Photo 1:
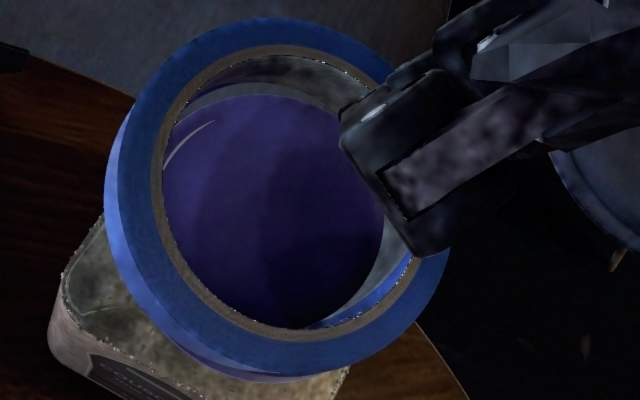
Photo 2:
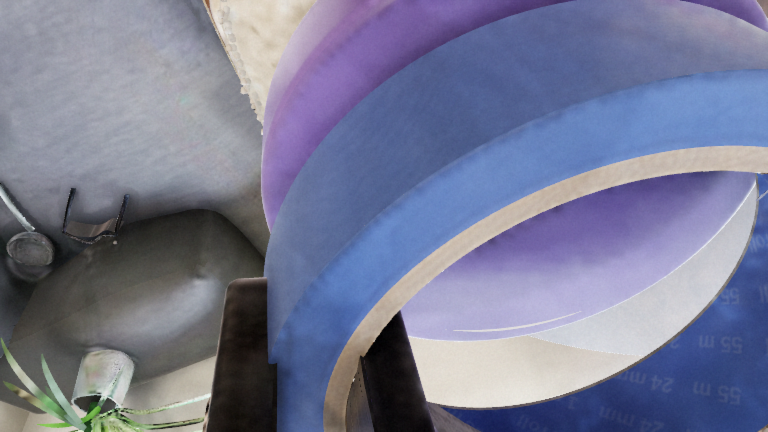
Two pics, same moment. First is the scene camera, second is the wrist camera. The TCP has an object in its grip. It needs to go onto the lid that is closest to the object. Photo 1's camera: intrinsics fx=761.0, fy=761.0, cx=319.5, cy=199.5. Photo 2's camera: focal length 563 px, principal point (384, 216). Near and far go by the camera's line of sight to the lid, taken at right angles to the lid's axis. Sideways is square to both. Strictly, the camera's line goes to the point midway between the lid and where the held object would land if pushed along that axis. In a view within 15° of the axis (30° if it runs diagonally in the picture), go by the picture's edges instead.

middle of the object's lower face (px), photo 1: (271, 203)
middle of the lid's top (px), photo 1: (284, 226)
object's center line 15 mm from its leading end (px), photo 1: (290, 194)
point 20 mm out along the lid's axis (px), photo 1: (305, 207)
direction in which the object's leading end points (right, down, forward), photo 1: [-0.40, 0.18, 0.90]
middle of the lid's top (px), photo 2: (517, 203)
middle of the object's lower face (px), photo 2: (545, 279)
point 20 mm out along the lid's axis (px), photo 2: (549, 289)
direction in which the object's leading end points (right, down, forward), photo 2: [-0.15, -0.60, 0.78]
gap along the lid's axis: 12.0 mm
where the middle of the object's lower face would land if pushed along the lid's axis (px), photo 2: (527, 230)
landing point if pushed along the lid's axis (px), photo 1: (260, 215)

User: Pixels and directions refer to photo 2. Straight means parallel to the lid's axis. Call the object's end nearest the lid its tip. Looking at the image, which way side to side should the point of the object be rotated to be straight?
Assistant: Right

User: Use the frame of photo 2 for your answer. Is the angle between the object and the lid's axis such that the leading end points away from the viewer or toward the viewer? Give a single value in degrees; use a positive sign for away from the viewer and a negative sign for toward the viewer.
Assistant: 5

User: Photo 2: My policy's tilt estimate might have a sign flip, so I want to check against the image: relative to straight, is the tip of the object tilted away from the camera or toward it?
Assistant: The tip is tilted away from the camera.

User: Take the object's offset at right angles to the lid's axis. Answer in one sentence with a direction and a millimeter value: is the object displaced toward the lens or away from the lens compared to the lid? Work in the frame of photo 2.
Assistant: It is displaced 8.3 mm away from the lens.

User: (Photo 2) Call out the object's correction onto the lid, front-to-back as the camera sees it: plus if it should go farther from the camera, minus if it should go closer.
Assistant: -8.3 mm

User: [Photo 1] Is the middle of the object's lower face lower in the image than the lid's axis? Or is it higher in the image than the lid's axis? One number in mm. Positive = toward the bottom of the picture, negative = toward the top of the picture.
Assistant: -2.6

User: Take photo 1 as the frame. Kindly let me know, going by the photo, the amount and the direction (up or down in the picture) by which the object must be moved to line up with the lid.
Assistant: Down, 2.6 mm
